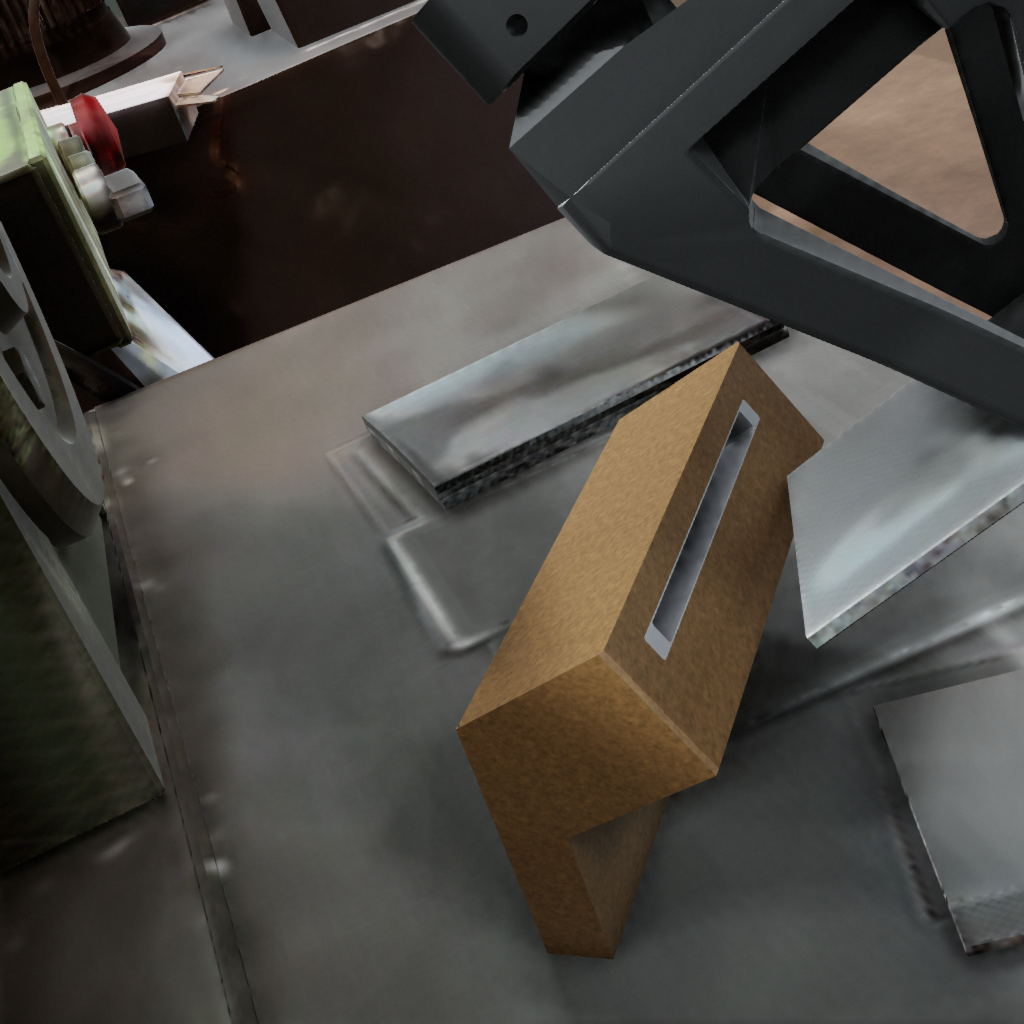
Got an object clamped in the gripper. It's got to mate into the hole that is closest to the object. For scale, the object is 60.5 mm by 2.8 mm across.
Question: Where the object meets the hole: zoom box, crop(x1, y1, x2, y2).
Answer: crop(404, 330, 1024, 950)
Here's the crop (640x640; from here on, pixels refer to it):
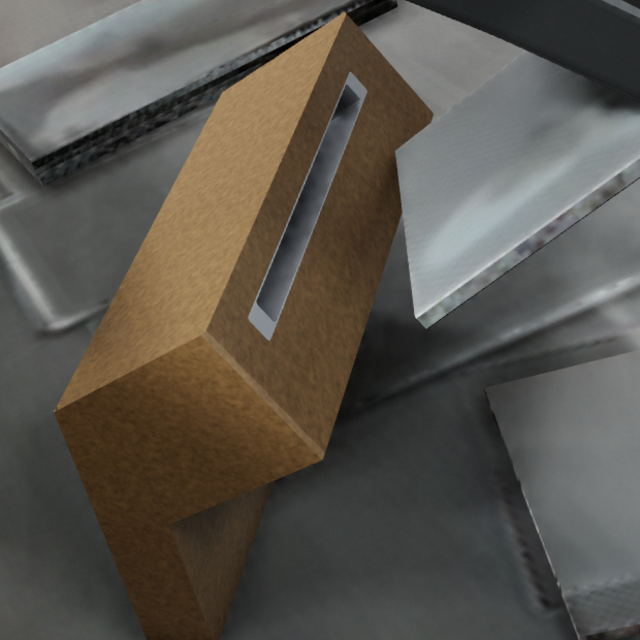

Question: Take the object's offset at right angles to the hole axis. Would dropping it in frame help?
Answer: No

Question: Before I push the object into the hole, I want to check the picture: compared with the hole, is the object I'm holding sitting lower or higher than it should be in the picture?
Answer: lower

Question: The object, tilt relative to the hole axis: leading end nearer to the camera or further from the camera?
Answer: Nearer

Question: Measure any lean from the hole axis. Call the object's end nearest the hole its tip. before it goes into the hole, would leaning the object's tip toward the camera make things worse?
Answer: yes

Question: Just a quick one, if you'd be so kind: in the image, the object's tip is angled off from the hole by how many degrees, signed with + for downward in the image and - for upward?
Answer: +8°

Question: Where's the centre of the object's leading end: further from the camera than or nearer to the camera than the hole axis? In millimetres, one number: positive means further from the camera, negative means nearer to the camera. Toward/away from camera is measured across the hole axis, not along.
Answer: +3.7

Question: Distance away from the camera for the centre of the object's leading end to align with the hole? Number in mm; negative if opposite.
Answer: -3.7

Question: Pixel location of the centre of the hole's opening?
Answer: (314, 192)

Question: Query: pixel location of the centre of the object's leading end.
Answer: (409, 230)

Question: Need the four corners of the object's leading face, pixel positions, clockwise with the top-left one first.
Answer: (395, 150), (405, 161), (427, 329), (414, 316)

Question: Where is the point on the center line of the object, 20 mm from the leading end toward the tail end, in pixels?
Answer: (510, 154)

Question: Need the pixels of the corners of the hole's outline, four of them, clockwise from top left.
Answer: (346, 83), (362, 101), (275, 323), (255, 302)

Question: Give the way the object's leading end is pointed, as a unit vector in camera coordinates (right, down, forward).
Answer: [-0.71, 0.60, 0.37]

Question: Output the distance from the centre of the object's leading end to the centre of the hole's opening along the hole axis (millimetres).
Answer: 9.8

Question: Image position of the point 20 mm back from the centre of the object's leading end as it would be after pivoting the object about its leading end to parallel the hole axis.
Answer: (512, 176)

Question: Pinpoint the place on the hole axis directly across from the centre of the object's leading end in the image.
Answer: (360, 166)

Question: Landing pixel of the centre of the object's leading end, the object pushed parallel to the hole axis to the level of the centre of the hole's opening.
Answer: (362, 254)
